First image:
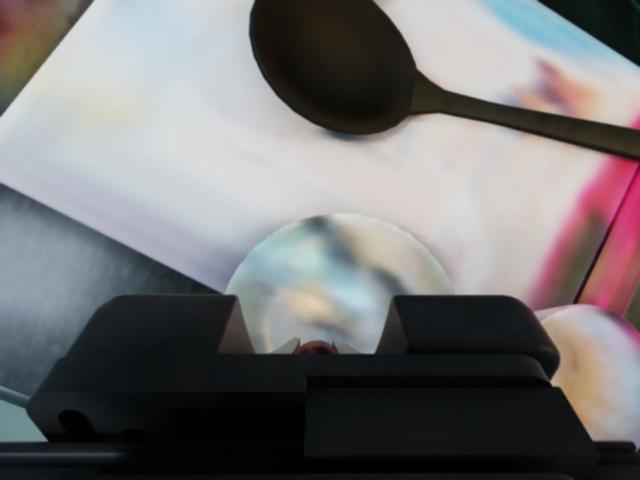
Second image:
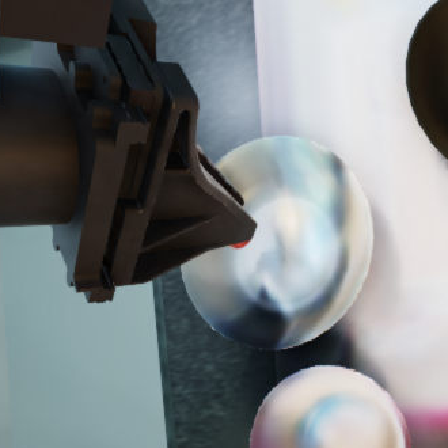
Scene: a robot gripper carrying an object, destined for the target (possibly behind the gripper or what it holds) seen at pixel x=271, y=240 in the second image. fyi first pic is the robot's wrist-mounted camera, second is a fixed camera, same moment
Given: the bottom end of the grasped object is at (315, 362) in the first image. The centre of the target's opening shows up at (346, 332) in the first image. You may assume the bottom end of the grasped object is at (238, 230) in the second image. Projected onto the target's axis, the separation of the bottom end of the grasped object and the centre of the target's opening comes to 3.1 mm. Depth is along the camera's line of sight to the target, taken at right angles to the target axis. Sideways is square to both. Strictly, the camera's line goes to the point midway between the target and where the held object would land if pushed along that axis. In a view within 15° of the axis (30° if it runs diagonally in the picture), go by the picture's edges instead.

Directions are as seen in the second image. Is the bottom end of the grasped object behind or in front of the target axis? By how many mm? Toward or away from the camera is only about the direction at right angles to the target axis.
19 mm behind
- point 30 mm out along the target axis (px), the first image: (364, 348)
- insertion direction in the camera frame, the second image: [0.30, 0.10, 0.95]
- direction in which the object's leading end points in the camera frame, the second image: [0.37, 0.06, 0.93]
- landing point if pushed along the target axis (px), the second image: (241, 231)
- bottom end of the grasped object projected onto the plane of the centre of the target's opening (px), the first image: (314, 360)
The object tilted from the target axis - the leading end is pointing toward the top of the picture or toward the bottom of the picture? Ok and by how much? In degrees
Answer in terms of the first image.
5 degrees up
